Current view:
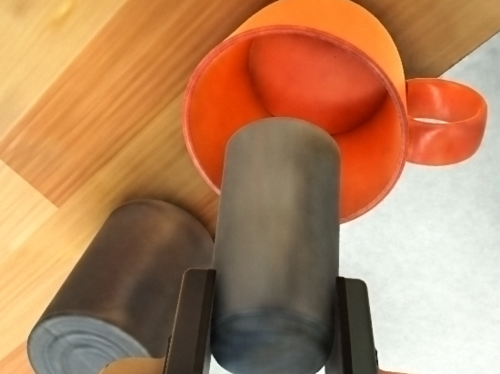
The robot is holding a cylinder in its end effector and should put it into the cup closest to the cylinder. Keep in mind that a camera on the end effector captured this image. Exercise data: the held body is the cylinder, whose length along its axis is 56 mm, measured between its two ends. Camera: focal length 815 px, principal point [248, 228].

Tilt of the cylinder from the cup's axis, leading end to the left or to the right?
left

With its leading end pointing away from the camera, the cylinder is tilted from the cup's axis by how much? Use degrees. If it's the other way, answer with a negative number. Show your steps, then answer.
Leading end at [282, 155]
50 mm back along its center line: [270, 336]
If it were straight, that would be at [229, 284]
The difference has a component of 42.3 px further from the camera
At about 3.56 px/mm, that's 42.3 / 3.56 = 11.9 mm
Its tail end leans asin(11.9 / 50) = 14° that way, so its leading end points nearer to the camera
Answer: -14
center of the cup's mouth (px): [291, 136]
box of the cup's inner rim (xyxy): [188, 34, 400, 224]
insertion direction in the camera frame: [0.24, -0.58, 0.78]
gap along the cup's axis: 8.7 mm
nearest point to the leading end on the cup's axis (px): [284, 153]
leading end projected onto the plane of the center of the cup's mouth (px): [290, 138]
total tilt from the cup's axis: 20°
